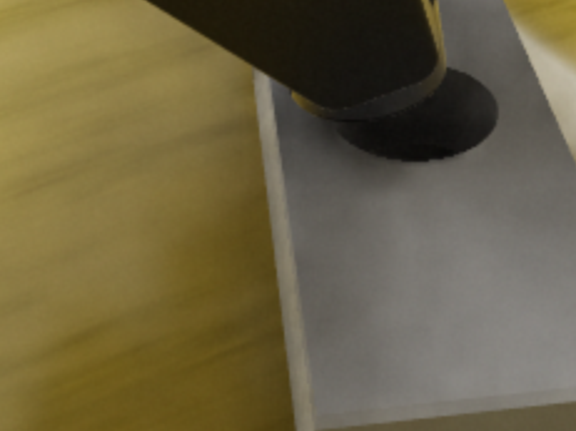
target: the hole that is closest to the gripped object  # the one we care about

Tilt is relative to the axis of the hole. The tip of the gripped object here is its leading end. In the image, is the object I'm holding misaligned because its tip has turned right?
Yes

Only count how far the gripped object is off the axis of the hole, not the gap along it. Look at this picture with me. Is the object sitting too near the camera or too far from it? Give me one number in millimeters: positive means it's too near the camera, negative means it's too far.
-1.4 mm

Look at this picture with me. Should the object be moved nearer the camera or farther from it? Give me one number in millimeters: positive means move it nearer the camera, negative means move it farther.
+1.4 mm

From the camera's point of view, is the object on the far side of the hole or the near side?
The far side

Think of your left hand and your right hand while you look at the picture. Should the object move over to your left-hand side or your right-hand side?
It should move over to the right-hand side.
